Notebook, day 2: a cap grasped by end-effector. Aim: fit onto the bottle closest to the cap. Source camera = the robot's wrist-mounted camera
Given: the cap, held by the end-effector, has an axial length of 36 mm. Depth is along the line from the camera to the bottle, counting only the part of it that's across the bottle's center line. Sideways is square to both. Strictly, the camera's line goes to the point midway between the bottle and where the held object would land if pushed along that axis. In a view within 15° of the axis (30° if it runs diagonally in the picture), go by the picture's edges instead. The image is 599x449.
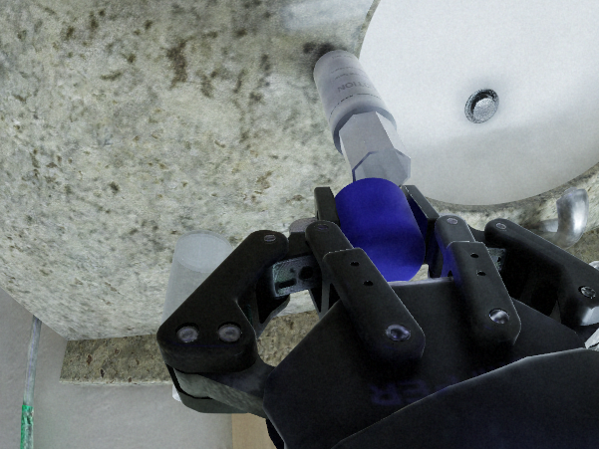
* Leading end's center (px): (368, 212)
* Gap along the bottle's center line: 14.5 mm
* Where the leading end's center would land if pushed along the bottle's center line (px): (361, 190)
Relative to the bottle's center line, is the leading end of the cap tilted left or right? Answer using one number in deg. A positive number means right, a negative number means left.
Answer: 0
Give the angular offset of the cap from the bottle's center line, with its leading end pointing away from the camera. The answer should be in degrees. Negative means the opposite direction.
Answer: 11
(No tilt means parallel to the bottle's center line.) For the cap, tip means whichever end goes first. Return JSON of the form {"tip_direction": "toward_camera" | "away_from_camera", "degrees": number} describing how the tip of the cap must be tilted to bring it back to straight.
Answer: {"tip_direction": "toward_camera", "degrees": 11}
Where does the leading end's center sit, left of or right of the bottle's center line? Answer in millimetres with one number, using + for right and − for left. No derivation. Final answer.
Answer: -12.0
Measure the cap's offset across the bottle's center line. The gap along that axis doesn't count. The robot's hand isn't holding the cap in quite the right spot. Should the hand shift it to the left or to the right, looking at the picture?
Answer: It should shift it to the right.
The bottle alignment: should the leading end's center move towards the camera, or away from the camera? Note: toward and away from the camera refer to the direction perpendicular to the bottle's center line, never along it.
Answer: Towards
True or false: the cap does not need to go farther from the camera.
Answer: True
